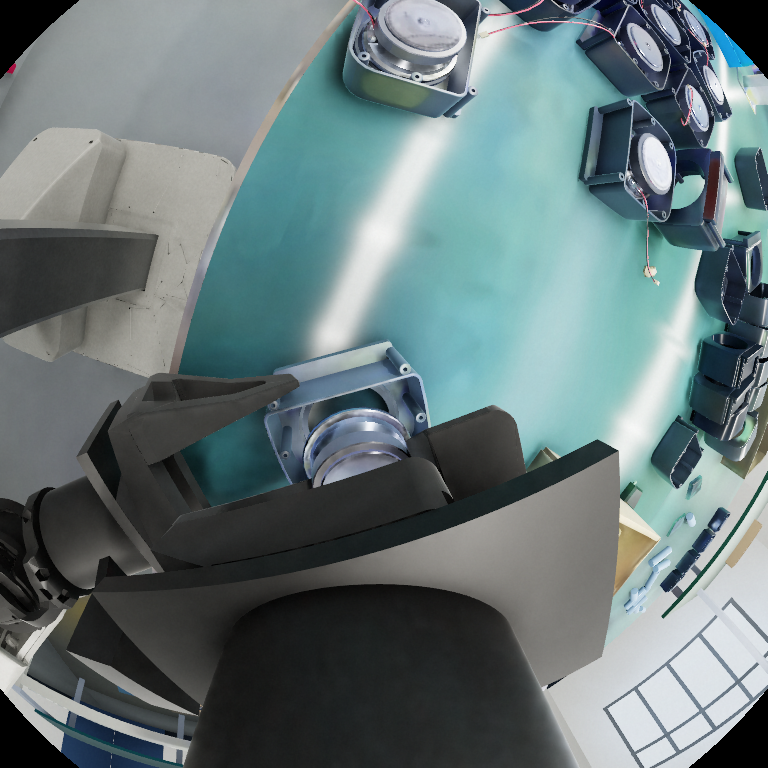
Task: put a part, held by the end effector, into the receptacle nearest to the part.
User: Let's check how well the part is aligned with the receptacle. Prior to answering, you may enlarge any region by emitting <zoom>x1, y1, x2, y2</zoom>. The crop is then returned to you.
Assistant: <zoom>220, 320, 490, 590</zoom>
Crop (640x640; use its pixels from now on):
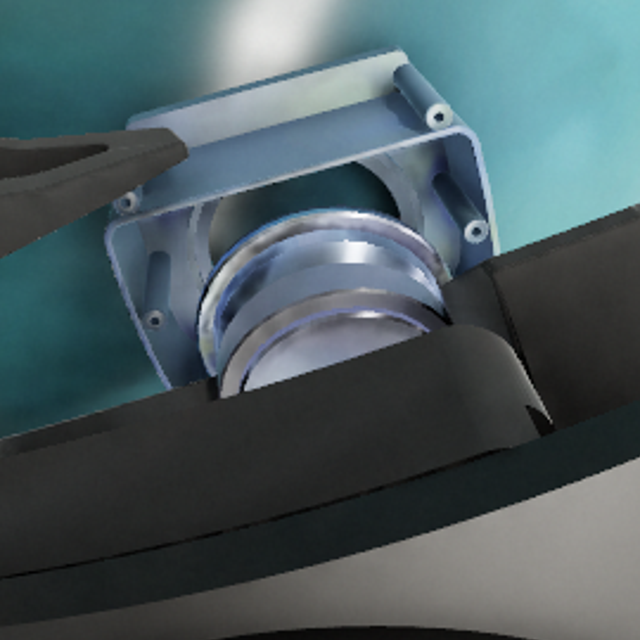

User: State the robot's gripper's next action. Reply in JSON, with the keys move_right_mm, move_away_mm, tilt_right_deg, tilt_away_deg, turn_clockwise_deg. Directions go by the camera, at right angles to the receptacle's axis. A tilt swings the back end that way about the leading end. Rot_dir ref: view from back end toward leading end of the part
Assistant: {"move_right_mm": 0.1, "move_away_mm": -0.1, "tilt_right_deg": 0, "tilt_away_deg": -2, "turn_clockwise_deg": 0}

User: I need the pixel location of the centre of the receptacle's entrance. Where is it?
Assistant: [321, 297]

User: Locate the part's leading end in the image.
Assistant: [326, 319]

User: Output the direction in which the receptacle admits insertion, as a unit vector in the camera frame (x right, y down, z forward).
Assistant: [-0.21, -0.36, 0.91]

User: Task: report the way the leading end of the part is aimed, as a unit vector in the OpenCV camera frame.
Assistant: [-0.21, -0.39, 0.90]

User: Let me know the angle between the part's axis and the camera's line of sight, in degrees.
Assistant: 36

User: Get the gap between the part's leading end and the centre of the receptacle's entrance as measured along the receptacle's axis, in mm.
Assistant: 8.7
